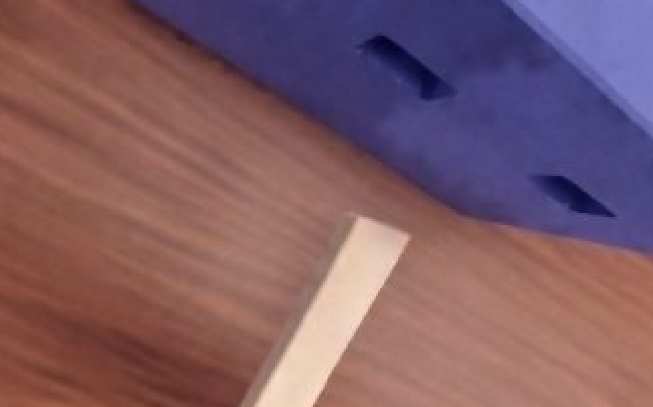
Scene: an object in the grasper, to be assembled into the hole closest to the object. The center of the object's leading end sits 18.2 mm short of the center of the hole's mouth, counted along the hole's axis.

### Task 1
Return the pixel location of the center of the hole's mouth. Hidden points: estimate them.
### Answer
(405,70)

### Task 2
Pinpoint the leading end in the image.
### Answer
(381,219)

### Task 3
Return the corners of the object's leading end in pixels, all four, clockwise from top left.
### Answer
(350,203), (366,206), (413,235), (395,230)

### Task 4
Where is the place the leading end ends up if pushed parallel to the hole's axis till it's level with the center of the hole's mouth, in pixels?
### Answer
(456,82)

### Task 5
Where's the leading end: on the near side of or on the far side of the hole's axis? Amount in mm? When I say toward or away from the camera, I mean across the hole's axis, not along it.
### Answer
5.5 mm to the near side

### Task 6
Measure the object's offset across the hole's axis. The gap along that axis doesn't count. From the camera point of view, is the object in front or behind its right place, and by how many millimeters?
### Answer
In front, 5.5 mm

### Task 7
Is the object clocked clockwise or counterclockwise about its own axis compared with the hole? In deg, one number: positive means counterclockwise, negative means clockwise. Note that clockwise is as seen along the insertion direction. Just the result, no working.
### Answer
-1

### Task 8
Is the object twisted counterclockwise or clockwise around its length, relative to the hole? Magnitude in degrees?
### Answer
1 degree clockwise

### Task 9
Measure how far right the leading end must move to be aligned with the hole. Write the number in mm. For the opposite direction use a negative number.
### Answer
-6.5

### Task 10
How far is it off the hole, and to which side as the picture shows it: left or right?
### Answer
6.5 mm to the right
